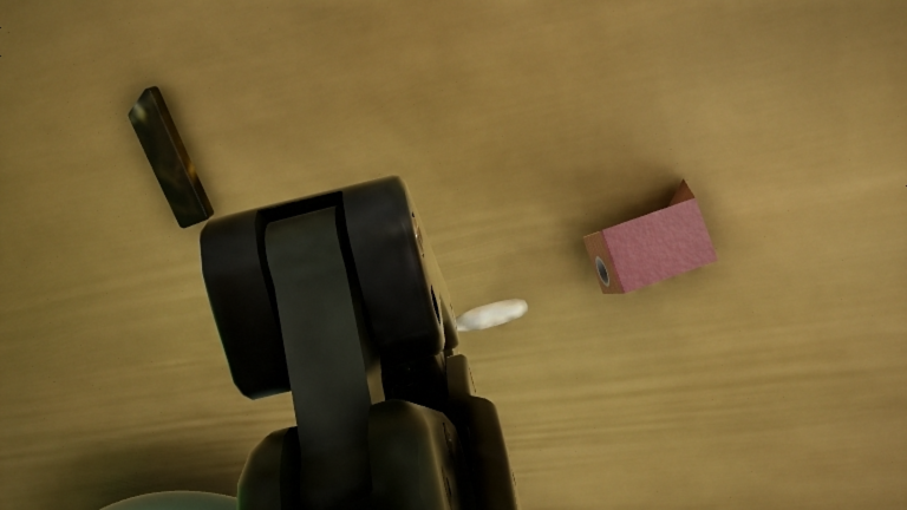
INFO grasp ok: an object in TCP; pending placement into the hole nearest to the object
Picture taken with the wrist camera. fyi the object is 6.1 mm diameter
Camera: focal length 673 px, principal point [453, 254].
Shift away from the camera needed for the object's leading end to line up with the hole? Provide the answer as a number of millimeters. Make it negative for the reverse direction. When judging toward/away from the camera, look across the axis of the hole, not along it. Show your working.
Leading end at [527, 304], hole at [602, 271]
Gap along the axis ≈ 25.5 mm
Pushed straight in, it lands at [613, 274]
Its miss has a component of 9.1 px toward the camera
Scale that way ≈ 0.95 px/mm
Offset = 9.1 / 0.95 = 9.6 mm
Answer: 9.6
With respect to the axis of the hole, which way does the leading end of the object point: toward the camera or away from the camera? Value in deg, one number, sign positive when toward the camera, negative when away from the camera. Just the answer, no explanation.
1
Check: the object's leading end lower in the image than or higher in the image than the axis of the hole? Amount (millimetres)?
1.9 mm lower
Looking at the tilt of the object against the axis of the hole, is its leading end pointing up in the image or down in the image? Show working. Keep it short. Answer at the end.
Leading end at [527, 304]
10 mm back along its center line: [492, 314]
If it were straight, that would be at [493, 316]
The difference has a component of 2.4 px up in the image
At about 3.65 px/mm, that's 2.4 / 3.65 = 0.7 mm
Its tail end leans asin(0.7 / 10) = 4° that way, so its leading end points down in the image
Answer: down
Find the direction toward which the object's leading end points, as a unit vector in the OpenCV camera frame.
[0.96, -0.27, 0.05]
